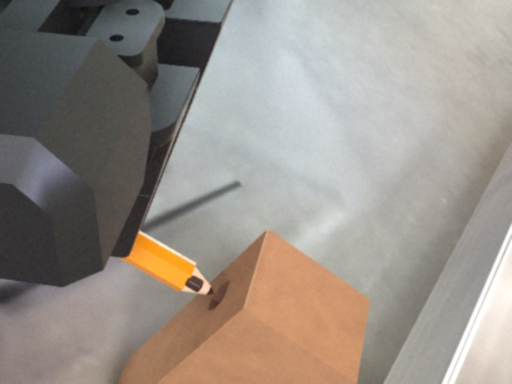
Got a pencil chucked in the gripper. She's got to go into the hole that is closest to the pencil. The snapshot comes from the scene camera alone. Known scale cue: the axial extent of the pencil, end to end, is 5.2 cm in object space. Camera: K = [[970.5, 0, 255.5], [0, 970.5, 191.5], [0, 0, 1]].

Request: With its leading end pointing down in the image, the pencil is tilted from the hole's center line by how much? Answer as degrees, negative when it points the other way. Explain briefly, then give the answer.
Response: Leading end at (214, 294)
20 mm back along its center line: (158, 262)
If it were straight, that would be at (161, 258)
The difference has a component of 4.3 px down in the image
At about 3.34 px/mm, that's 4.3 / 3.34 = 1.3 mm
Its back end leans asin(1.3 / 20) = 4° that way, so its leading end points up in the image
So: -4
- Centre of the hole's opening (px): (218, 295)
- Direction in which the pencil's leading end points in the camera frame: [0.84, 0.50, 0.20]
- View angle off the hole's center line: 75°
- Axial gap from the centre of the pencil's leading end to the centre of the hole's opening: 1.4 mm
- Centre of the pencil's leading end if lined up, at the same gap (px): (215, 293)
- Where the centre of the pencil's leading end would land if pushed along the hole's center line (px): (218, 296)
